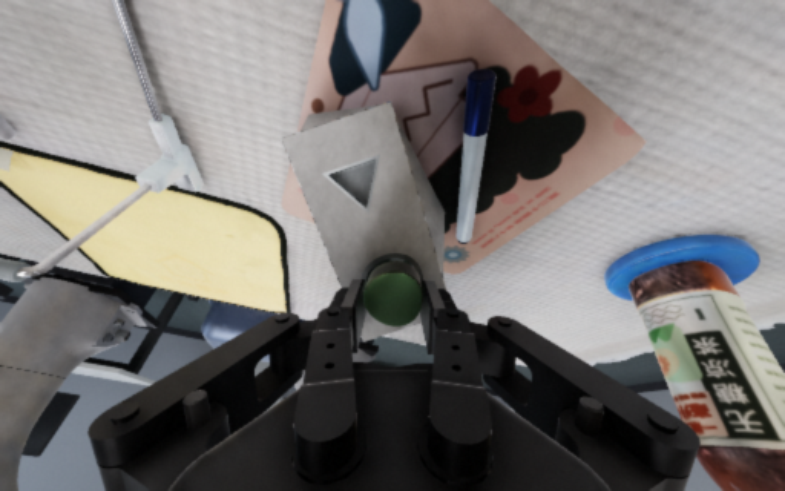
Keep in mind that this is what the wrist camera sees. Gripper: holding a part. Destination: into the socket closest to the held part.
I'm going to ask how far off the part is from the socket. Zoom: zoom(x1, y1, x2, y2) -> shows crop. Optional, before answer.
zoom(320, 200, 480, 360)
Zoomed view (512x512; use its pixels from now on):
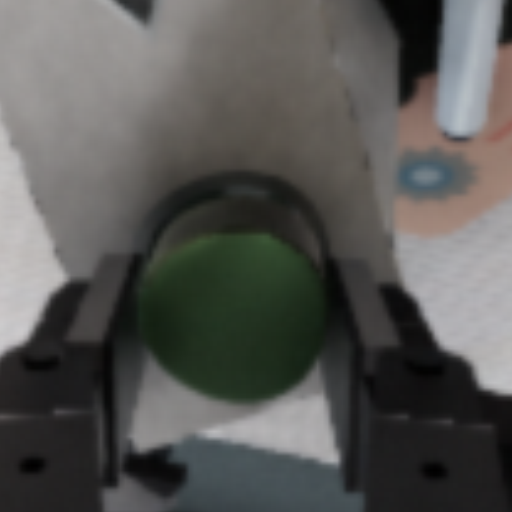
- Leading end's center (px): (238, 273)
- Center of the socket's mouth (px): (232, 266)
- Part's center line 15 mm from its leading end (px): (237, 310)
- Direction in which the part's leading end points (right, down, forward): [0.01, -0.26, 0.96]
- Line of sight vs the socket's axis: 22°
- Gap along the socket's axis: 7.2 mm
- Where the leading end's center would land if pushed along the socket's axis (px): (235, 258)
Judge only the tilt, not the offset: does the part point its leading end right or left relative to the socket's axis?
Right
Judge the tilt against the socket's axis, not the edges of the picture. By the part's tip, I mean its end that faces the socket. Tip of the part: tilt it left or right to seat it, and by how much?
Left by 6°
